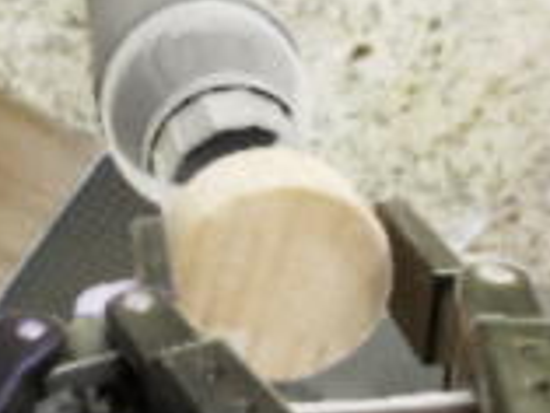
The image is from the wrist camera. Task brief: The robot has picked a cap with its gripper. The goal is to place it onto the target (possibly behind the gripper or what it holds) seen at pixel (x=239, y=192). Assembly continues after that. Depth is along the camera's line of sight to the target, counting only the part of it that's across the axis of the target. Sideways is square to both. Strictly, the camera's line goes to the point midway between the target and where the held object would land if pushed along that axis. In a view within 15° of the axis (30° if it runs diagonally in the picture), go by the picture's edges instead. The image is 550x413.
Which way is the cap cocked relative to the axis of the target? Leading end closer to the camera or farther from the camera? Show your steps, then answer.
If it were straight, the cap would be seen about 36° from end-on
It's seen about 27° from end-on
Its back end leans 36 - 27 = 9° closer to the camera, so its leading end points farther from the camera
So: farther
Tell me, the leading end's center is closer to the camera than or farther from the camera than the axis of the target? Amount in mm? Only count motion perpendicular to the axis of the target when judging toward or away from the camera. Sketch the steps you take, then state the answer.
Leading end at (260, 245), target at (239, 192)
Gap along the axis ≈ 25.5 mm
Pushed straight on, it lands at (239, 194)
Its miss has a component of 1.6 px farther from the camera
Scale that way ≈ 3.14 px/mm
Offset = 1.6 / 3.14 = 0.5 mm
So: farther, 0.5 mm
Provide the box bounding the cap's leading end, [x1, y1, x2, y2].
[159, 147, 362, 332]
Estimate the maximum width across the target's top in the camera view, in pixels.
160 px
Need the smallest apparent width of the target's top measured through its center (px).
134 px
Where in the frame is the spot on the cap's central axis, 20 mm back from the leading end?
(277, 283)
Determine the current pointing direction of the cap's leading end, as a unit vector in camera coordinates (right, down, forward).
[-0.03, -0.43, 0.90]
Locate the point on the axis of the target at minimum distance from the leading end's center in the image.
(261, 243)
